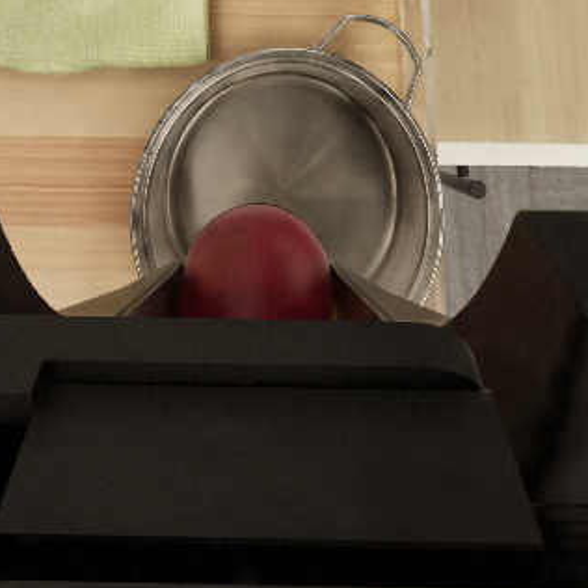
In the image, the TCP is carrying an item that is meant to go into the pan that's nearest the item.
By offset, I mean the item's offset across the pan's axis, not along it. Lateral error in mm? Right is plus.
-10.4 mm
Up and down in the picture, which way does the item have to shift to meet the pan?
Up
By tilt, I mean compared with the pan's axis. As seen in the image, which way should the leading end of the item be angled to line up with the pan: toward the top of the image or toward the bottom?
bottom
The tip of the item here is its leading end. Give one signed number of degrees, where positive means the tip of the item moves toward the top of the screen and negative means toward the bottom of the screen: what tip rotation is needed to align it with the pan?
-14
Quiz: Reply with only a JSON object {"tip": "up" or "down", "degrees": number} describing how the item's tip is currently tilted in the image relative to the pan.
{"tip": "up", "degrees": 14}
